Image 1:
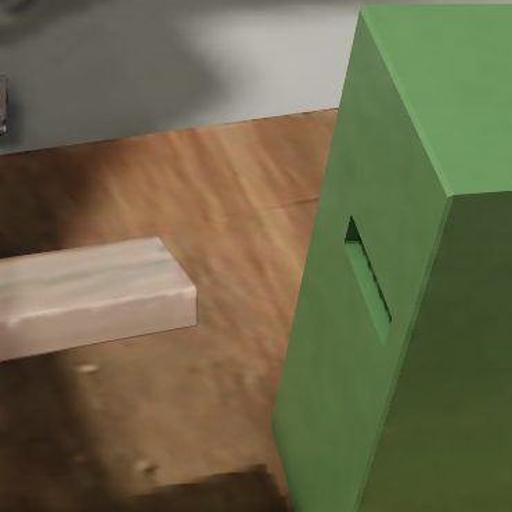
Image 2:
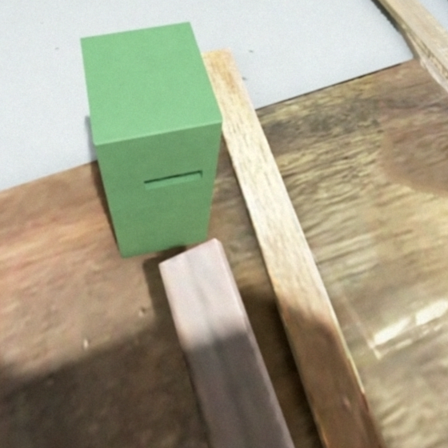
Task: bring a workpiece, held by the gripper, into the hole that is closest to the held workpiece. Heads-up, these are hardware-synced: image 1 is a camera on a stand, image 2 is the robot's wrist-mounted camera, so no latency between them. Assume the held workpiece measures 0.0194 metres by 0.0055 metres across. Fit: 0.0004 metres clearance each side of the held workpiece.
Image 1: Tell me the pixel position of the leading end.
(178, 278)
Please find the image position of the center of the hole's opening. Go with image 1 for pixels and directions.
(366, 279)
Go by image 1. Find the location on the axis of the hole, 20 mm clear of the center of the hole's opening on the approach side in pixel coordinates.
(224, 293)
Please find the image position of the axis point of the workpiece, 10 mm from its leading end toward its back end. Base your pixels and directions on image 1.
(99, 291)
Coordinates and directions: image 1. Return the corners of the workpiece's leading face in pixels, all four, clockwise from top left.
(158, 234), (198, 286), (200, 327), (161, 271)
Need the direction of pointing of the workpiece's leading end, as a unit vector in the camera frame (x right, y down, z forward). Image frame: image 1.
[0.87, -0.13, 0.48]
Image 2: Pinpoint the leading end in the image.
(189, 252)
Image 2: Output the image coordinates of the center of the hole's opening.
(173, 179)
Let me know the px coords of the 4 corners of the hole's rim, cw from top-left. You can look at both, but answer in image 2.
(143, 181), (202, 169), (202, 178), (144, 190)
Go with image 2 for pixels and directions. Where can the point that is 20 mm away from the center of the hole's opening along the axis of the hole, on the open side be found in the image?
(187, 236)
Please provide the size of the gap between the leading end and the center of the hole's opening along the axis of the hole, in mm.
26.1
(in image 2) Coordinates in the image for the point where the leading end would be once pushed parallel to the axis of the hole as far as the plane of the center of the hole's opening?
(171, 176)
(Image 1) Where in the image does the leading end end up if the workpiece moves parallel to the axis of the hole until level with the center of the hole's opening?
(369, 260)
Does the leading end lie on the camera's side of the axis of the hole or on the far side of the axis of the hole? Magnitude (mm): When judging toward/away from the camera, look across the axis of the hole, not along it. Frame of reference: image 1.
1.6 mm to the camera's side
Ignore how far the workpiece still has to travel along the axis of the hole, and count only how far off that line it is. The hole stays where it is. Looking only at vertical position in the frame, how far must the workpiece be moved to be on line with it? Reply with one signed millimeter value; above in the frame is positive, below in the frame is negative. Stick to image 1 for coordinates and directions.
-2.6 mm
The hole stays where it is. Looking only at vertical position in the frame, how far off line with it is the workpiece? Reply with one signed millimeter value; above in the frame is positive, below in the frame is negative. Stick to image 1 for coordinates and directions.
+2.6 mm
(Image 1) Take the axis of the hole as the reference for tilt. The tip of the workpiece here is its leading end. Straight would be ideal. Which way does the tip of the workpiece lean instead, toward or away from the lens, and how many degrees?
Away from the lens, 2°
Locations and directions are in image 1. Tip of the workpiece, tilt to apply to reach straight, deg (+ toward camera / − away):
2°
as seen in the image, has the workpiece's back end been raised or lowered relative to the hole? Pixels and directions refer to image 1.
it's been lowered.
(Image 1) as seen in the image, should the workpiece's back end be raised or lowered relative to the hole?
it should be raised.
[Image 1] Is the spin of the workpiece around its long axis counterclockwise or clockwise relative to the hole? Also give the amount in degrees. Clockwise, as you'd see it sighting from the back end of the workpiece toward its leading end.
25 deg counterclockwise
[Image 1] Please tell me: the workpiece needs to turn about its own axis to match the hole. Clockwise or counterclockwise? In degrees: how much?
25 deg clockwise
